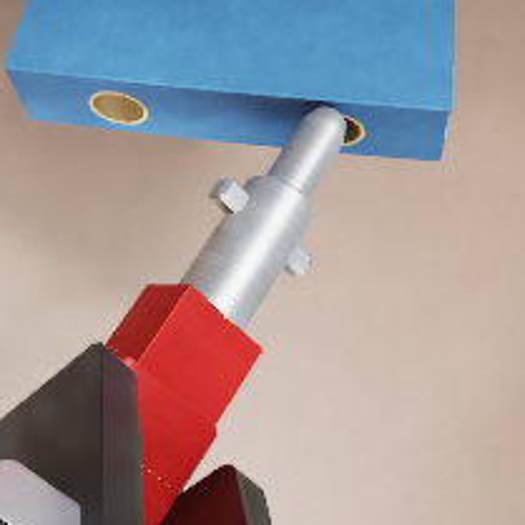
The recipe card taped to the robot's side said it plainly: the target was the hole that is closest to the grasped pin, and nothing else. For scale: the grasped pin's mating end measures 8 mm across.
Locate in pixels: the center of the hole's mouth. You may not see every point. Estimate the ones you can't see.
(333, 130)
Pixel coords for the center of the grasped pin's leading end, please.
(331, 117)
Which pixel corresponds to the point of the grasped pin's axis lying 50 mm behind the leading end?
(172, 365)
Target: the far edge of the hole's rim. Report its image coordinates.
(331, 143)
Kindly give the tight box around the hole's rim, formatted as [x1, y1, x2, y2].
[306, 115, 360, 143]
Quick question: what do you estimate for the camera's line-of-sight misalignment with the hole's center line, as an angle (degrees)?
60°
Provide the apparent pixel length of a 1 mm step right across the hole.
5.8
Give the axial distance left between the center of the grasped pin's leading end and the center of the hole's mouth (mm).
1.1 mm
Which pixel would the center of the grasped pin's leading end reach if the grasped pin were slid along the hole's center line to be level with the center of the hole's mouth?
(332, 111)
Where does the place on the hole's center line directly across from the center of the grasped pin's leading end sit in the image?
(333, 135)
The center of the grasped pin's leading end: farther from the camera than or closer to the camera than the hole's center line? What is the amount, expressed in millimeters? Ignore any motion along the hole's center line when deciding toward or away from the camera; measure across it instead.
Closer, 6.0 mm
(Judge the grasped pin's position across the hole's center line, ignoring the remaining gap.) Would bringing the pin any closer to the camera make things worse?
Yes
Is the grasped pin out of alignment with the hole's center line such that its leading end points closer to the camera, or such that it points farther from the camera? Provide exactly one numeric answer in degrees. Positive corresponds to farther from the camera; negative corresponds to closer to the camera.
4
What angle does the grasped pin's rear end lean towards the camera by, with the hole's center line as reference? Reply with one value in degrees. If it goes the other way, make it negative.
4
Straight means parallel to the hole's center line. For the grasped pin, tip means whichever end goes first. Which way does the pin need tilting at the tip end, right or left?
Left
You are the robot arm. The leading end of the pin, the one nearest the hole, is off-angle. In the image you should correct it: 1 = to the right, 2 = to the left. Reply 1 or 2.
2
